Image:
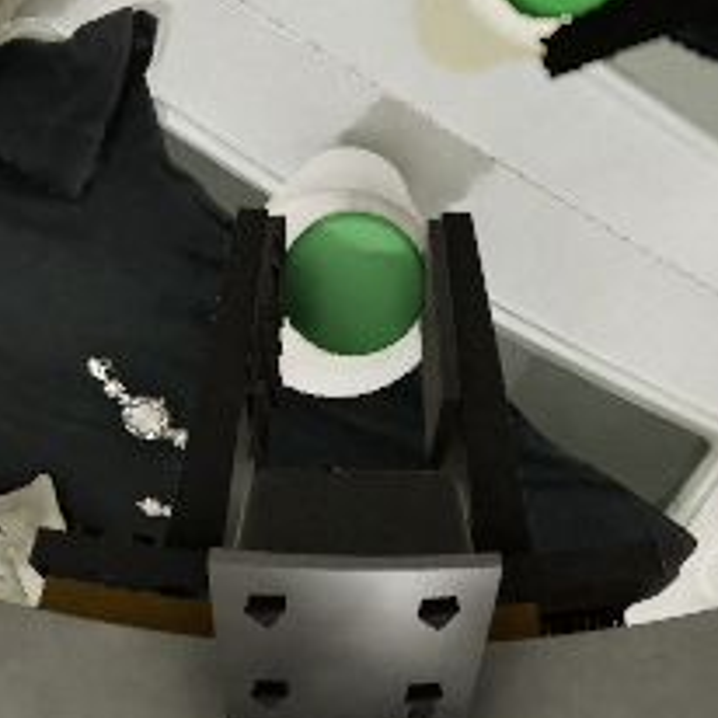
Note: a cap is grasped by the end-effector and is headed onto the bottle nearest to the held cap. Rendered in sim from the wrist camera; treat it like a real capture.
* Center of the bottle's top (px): (335,312)
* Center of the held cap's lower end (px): (353,271)
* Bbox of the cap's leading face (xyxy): [287, 207, 418, 334]

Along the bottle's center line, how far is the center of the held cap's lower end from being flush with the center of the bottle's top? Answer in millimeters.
Unclear from this far: about 9 to 31 mm. A closer look would help.
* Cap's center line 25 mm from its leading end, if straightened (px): (352,297)
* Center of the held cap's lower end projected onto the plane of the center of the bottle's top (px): (353,255)

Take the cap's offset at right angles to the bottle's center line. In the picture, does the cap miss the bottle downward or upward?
It misses upward in the picture.

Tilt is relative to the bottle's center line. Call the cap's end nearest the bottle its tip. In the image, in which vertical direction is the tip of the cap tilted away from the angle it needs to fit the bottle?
Down

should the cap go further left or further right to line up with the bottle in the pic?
further left

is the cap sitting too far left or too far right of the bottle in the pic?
too far right
